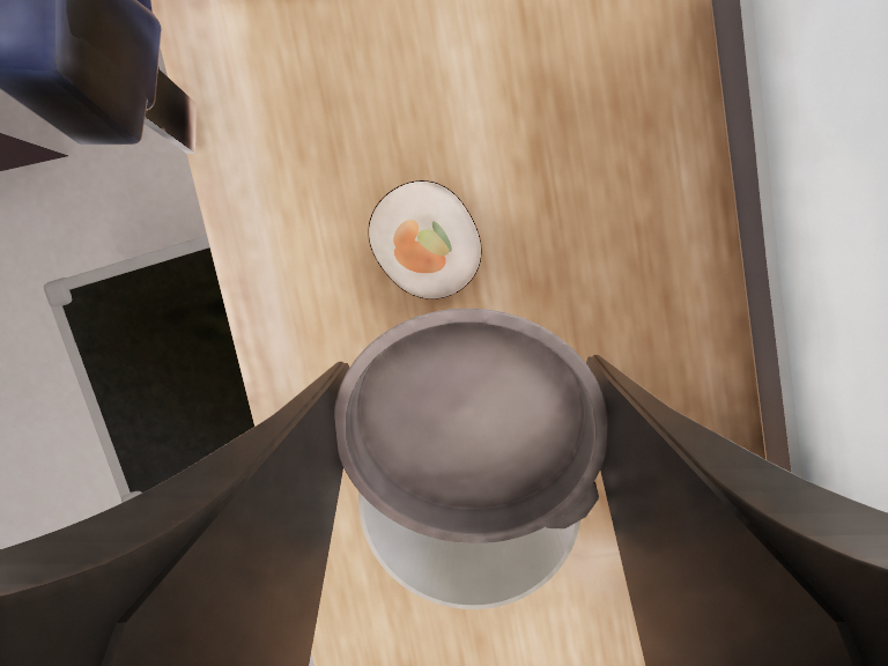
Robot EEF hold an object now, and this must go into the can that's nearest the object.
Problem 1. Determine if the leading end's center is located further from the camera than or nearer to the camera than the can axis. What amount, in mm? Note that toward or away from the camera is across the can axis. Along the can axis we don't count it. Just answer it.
nearer, 28.9 mm
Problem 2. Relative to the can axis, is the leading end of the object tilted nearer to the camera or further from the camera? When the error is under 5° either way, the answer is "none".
nearer
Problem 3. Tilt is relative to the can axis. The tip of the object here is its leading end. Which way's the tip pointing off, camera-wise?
Toward the camera.
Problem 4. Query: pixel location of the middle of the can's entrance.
[468, 505]
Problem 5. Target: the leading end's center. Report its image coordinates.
[469, 415]
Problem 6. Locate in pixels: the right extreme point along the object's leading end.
[585, 420]
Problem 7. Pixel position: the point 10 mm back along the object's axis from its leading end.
[468, 437]
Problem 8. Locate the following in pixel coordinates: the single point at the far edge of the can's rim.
[465, 604]
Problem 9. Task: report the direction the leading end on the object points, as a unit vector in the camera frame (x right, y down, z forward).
[0.07, -0.39, 0.92]
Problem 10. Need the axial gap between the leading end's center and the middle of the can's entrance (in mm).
8.4 mm
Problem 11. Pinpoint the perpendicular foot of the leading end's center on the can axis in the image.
[468, 520]
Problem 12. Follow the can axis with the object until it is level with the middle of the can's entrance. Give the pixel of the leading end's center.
[469, 406]
